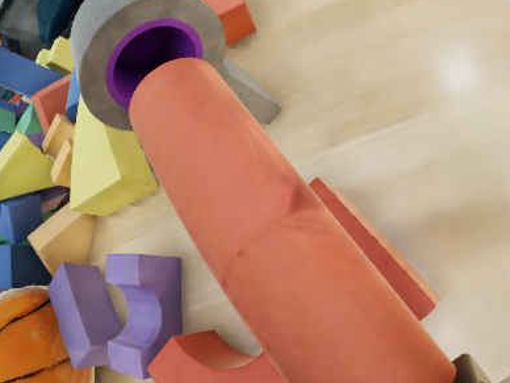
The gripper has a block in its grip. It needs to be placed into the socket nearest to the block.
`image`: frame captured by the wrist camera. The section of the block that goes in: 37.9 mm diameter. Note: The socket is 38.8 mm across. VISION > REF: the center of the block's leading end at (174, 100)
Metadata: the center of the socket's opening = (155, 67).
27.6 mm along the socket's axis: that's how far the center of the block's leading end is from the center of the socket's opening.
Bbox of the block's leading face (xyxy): [128, 56, 218, 138]
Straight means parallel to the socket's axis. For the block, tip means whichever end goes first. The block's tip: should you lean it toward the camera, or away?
away
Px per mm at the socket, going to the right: 2.4
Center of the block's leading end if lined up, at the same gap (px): (175, 99)
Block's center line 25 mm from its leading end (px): (200, 141)
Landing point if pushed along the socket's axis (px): (154, 67)
